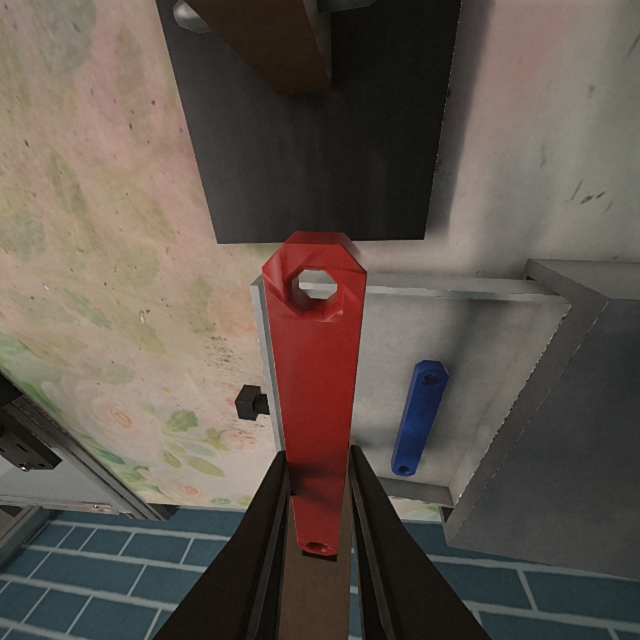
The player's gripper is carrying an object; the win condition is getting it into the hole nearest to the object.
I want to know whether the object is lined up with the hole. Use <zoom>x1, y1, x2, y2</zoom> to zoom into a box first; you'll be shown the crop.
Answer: <zoom>230, 460, 410, 640</zoom>
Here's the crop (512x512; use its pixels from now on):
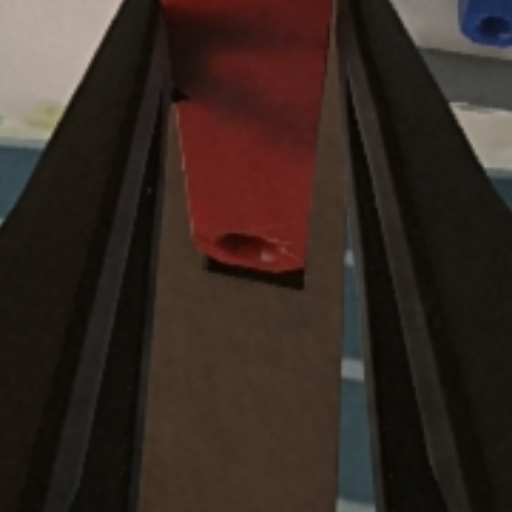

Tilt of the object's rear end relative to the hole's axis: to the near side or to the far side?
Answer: near side

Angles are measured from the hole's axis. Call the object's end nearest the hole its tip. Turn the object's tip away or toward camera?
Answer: toward

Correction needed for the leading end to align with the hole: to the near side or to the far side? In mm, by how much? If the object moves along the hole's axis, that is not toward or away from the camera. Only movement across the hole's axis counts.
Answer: 6.4 mm to the far side

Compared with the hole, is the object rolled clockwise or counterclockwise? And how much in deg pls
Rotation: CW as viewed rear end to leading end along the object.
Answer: 1 degree counterclockwise
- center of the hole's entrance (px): (255, 247)
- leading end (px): (252, 235)
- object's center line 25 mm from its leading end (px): (251, 180)
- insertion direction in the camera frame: [0.01, 0.86, 0.51]
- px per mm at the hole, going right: 4.7
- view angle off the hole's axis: 17 degrees
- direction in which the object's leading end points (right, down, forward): [0.00, 0.85, 0.53]
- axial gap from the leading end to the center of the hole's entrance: 27.3 mm
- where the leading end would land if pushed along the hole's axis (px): (253, 288)
